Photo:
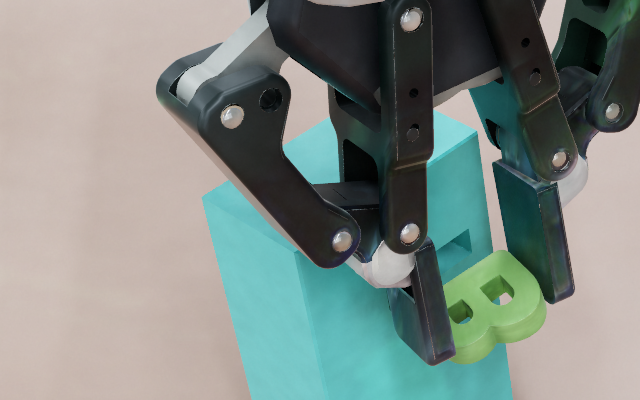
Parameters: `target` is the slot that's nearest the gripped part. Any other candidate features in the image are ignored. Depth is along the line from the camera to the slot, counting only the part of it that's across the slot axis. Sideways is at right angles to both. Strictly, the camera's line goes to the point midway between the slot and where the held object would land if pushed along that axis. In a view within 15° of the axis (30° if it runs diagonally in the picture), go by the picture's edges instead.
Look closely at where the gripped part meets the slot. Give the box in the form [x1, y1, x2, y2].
[300, 120, 560, 380]
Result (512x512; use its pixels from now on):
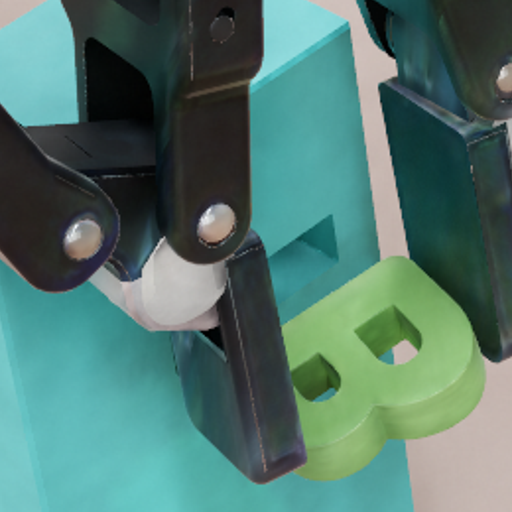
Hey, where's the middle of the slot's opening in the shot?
(255, 293)
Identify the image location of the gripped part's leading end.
(315, 325)
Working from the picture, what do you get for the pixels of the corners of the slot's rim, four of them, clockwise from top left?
(168, 327), (332, 212), (339, 261), (177, 376)
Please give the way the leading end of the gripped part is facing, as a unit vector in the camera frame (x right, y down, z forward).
[-0.46, -0.55, 0.70]
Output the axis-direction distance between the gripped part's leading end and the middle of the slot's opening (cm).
1.32 cm
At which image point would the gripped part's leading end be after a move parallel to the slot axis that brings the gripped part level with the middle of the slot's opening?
(249, 287)
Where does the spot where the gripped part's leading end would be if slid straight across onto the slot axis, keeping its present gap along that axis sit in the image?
(321, 331)
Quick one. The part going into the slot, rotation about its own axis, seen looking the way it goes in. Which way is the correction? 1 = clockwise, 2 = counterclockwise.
1
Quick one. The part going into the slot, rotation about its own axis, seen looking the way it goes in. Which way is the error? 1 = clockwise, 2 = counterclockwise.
2
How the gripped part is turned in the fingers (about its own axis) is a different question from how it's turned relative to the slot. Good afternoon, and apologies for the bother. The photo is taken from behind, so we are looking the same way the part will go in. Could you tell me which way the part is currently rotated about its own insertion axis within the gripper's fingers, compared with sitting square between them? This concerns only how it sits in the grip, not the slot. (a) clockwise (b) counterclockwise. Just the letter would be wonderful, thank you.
b
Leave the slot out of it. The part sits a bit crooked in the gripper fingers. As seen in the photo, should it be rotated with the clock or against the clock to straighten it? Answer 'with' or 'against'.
with
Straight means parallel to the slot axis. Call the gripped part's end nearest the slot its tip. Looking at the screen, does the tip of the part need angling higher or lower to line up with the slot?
Lower
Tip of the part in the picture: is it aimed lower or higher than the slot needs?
higher
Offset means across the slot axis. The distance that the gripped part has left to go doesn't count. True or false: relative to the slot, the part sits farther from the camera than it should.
False
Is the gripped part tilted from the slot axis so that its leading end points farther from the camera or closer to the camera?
farther
